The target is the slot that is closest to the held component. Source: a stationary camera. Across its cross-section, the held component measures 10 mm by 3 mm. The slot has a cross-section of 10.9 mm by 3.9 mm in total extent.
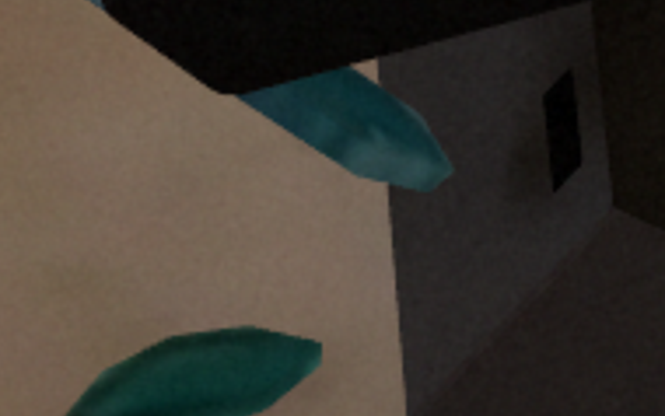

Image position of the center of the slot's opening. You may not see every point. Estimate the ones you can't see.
[562, 129]
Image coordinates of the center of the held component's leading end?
[440, 175]
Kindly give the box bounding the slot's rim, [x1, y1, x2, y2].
[542, 64, 582, 194]
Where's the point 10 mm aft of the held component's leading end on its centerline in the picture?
[346, 113]
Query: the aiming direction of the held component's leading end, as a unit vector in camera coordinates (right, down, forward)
[0.73, 0.49, 0.47]
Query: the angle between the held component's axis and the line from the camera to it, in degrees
59°
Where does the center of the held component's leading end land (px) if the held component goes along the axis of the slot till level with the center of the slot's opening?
[507, 205]
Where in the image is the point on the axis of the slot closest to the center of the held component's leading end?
[496, 98]
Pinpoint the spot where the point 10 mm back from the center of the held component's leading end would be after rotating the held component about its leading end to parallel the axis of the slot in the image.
[334, 126]
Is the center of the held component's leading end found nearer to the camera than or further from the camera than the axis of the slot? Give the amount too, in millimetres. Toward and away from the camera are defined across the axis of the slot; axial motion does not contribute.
further, 3.1 mm
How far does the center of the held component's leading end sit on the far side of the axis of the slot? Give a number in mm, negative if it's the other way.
3.1
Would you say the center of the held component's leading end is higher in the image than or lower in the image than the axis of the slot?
lower
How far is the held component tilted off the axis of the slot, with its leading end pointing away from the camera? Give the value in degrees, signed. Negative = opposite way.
5
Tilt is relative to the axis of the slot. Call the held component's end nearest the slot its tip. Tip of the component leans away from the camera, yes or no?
Yes
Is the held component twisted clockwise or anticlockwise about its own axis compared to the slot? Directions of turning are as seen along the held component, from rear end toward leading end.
anticlockwise
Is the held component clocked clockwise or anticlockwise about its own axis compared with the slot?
anticlockwise
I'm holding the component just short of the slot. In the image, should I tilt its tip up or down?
Up
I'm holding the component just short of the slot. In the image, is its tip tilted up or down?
Down
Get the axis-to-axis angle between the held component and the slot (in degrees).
9°
